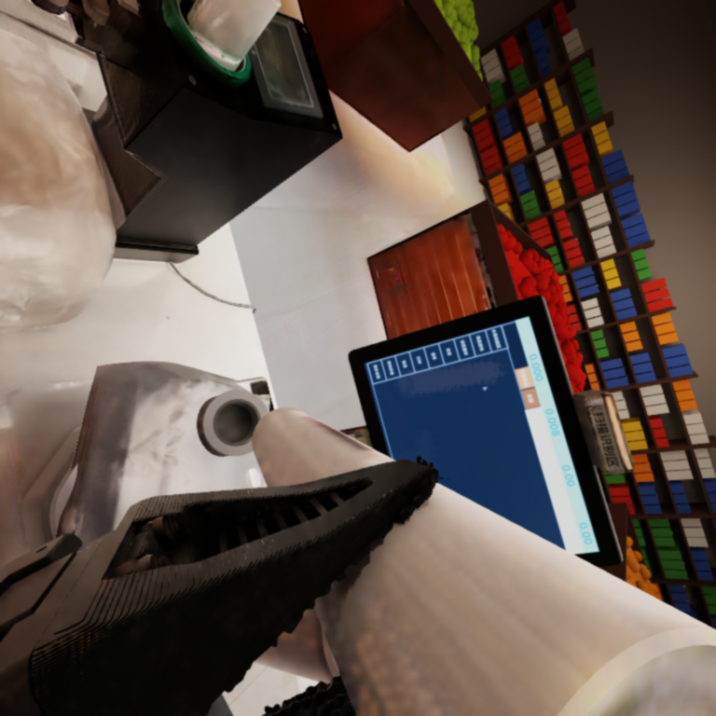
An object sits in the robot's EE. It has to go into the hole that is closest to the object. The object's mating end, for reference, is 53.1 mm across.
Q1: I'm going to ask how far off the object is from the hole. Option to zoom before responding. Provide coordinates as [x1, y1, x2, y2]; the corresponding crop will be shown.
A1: [100, 300, 360, 560]
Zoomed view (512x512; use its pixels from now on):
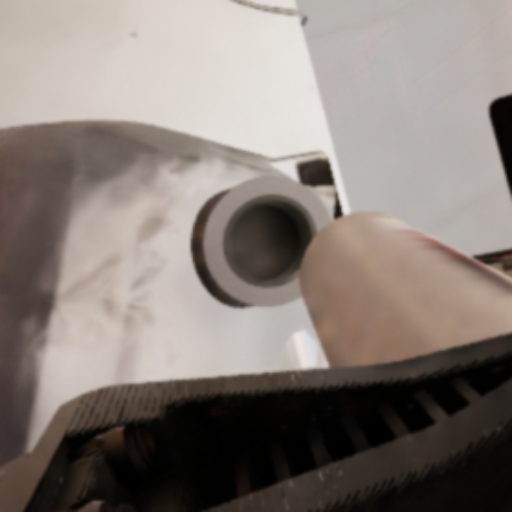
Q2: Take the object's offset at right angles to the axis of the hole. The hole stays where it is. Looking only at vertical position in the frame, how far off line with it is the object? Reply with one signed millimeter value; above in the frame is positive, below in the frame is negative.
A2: -24 mm
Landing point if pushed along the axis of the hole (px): (252, 275)
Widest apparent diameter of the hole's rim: 85 px
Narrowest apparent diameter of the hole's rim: 80 px
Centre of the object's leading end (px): (364, 273)
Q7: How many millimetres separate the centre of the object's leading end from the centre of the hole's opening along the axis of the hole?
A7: Can't tell exactly when looking along the axis: roughly 204 to 261 mm. A side view would help.
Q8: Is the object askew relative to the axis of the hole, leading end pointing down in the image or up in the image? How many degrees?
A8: Up, 10 degrees
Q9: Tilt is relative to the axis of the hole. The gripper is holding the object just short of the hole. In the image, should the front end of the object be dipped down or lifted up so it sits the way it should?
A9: down
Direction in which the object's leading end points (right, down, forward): [-0.33, 0.02, 0.94]
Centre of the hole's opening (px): (271, 240)
